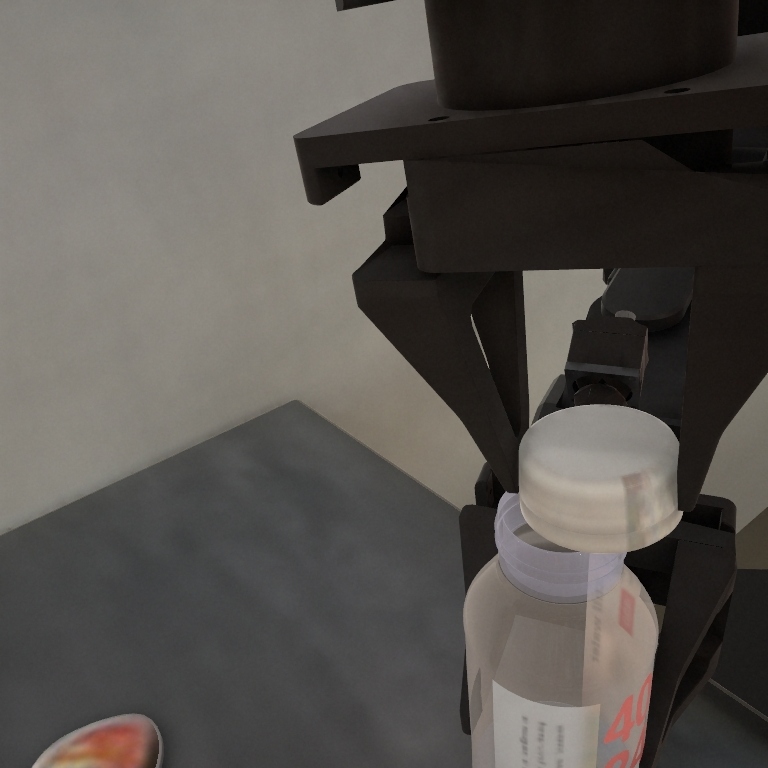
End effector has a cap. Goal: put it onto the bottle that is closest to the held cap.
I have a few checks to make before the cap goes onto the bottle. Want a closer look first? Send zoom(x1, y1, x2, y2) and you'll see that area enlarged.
zoom(348, 330, 768, 750)
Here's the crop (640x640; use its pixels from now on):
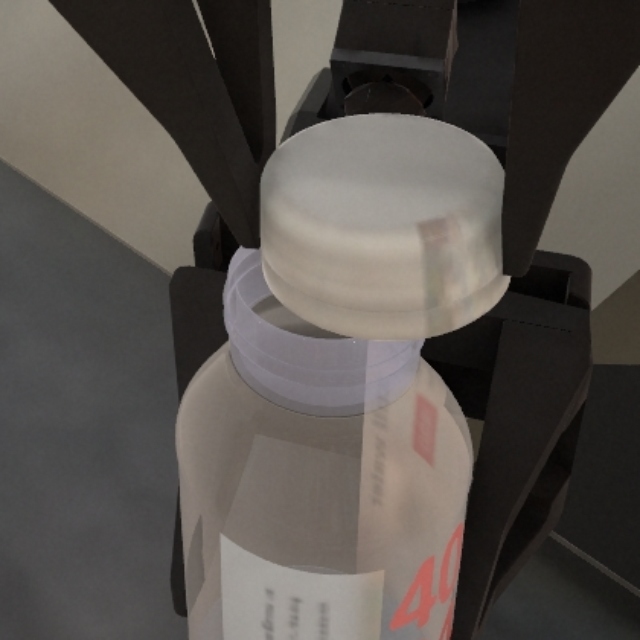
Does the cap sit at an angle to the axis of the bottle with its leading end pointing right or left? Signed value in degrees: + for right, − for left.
4.4
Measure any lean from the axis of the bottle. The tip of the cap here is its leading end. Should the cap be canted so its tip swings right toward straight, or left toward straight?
Left
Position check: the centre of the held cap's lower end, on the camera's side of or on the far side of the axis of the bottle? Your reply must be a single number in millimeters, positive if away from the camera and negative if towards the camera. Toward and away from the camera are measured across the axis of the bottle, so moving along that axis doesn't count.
-2
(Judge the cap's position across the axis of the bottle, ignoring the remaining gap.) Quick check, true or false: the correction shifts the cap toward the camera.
False
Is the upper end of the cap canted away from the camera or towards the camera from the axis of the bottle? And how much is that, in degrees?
1.7° away
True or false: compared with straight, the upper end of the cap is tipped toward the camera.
False
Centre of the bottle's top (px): (324, 274)
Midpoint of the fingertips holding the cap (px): (381, 239)
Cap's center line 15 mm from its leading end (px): (380, 194)
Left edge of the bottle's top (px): (227, 267)
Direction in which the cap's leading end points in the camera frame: [0.17, 0.87, 0.46]
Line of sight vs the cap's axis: 52.1°
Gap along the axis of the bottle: 5 mm
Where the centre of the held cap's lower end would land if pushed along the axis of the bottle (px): (382, 286)
